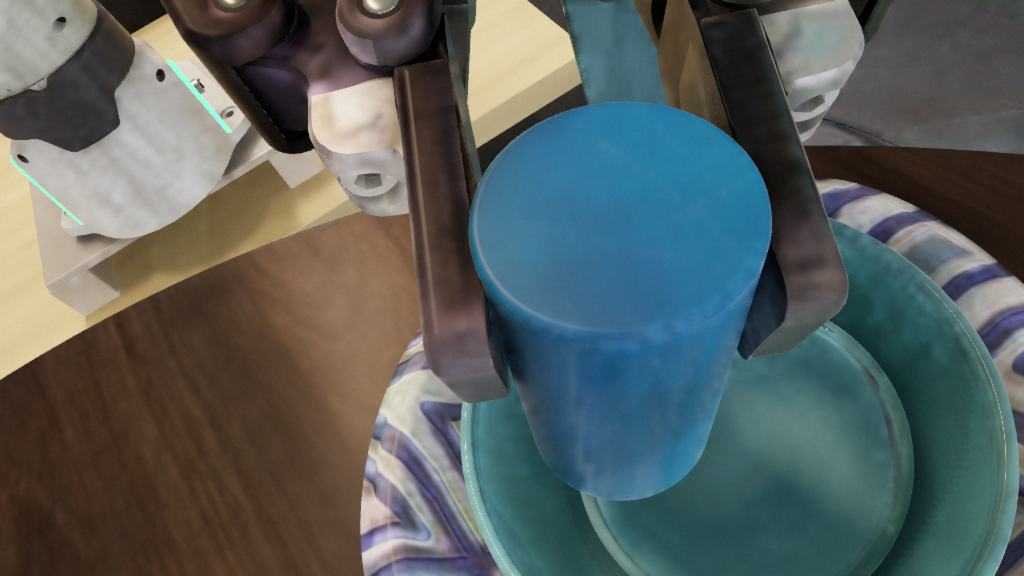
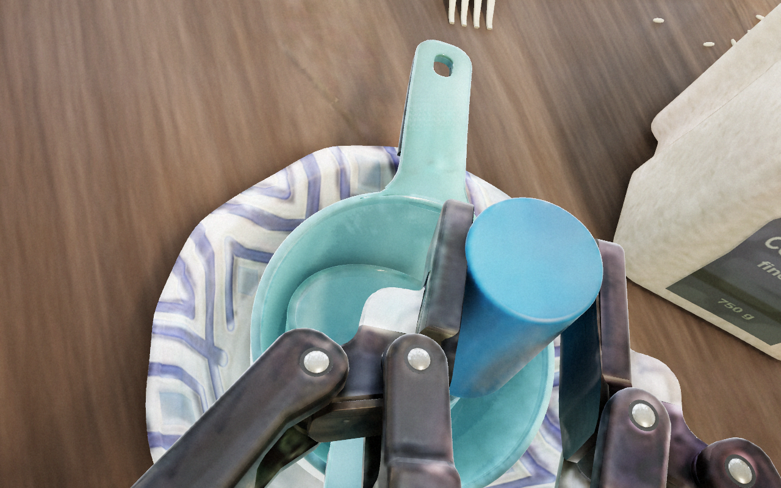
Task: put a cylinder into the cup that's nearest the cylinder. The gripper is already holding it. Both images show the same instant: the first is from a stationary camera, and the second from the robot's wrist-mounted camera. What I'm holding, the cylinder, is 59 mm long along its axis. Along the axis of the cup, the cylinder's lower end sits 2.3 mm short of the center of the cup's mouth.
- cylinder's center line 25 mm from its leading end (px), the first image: (616, 353)
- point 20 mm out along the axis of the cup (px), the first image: (702, 348)
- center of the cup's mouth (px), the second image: (412, 334)
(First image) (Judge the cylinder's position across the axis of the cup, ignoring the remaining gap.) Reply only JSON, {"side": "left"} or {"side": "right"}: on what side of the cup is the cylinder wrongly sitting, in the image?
{"side": "left"}
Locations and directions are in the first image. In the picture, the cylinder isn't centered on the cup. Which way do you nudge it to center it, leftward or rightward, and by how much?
Rightward, 15.1 mm
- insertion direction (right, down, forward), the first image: [0.25, 0.53, 0.81]
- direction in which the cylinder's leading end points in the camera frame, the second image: [-0.17, 0.46, 0.87]
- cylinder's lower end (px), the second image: (464, 347)
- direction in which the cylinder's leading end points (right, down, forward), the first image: [0.14, 0.51, 0.85]
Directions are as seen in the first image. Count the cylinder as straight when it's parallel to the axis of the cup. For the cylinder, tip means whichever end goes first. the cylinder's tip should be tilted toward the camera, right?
yes
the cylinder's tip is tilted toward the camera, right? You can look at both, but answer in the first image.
no
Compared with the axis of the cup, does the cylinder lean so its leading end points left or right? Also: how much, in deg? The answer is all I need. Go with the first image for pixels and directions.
6° left
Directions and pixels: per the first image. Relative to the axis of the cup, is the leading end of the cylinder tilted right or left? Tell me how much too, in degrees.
6° left
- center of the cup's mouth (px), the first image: (705, 401)
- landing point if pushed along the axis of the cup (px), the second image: (461, 349)
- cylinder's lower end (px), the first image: (618, 414)
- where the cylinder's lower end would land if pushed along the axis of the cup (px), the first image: (620, 419)
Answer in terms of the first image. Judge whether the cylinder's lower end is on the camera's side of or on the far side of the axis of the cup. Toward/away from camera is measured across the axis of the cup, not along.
camera's side
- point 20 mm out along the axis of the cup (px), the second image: (435, 314)
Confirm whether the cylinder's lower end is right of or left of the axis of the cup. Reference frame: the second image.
right
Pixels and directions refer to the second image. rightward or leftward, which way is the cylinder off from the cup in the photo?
rightward
